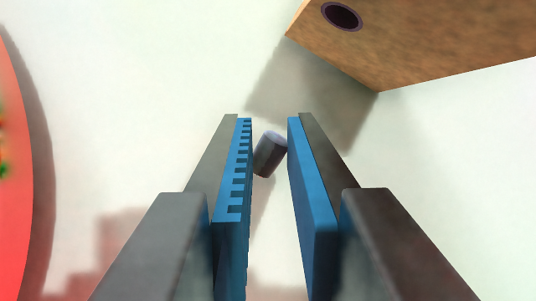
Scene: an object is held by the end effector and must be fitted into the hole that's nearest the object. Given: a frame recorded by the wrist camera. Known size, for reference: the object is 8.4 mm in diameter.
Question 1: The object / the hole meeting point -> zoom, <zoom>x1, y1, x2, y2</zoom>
<zoom>170, 0, 430, 260</zoom>
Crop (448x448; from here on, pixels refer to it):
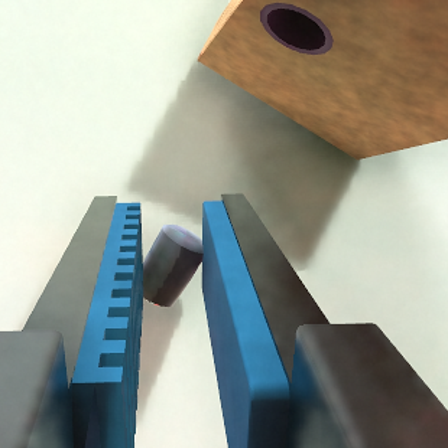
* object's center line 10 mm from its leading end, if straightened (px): (158, 289)
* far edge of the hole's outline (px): (288, 44)
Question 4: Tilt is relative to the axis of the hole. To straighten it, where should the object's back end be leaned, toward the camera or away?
It should be leaned toward the camera.
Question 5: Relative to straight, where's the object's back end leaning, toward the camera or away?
It's leaning away from the camera.
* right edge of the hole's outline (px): (324, 45)
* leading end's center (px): (187, 235)
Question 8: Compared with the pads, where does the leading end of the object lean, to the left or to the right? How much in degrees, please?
28° right
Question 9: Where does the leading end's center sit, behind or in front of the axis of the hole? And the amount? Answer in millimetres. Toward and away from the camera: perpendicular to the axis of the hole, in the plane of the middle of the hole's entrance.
6.2 mm behind
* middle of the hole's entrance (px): (295, 30)
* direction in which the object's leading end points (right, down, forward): [0.46, -0.82, -0.35]
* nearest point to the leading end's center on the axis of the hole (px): (188, 232)
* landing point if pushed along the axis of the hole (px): (287, 47)
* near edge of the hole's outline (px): (304, 14)
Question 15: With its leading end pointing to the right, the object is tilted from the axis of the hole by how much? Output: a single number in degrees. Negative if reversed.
2
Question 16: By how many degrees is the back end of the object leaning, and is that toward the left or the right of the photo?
2°, toward the left.
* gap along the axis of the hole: 35.4 mm
